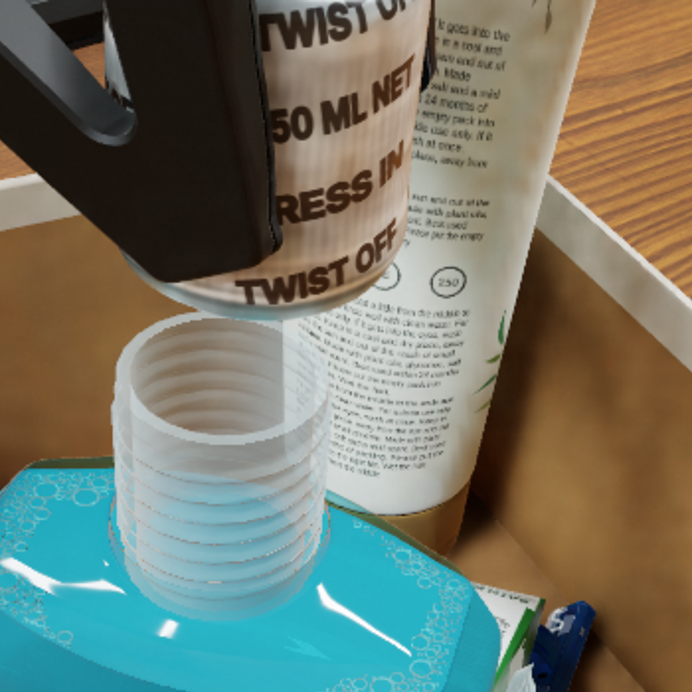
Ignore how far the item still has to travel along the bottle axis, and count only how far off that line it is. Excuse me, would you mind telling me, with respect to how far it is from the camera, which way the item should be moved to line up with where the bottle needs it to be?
Nearer the camera
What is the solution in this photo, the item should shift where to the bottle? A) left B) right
A
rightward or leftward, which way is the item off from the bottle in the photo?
rightward
